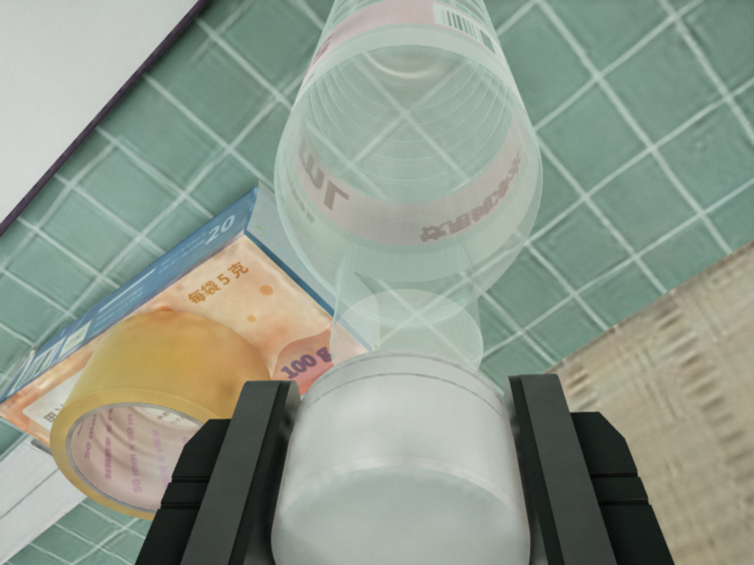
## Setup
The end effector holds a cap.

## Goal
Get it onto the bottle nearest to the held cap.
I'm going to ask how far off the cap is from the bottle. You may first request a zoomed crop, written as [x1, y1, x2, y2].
[190, 145, 610, 565]
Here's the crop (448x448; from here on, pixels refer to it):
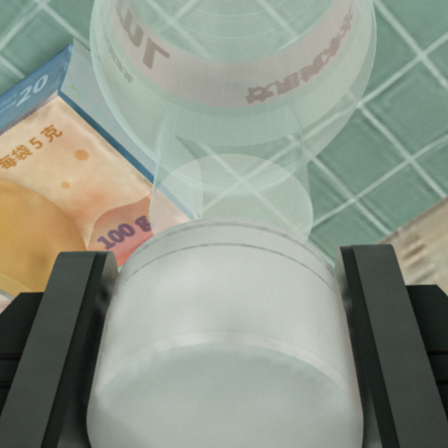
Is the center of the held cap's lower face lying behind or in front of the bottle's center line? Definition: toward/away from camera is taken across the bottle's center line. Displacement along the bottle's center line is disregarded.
in front
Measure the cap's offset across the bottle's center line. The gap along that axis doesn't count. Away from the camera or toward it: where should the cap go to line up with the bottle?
Away from it
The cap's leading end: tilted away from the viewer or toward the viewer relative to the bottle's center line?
away
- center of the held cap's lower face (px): (226, 308)
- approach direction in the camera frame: [0.04, -0.58, 0.81]
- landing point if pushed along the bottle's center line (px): (227, 211)
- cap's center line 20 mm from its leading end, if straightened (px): (225, 444)
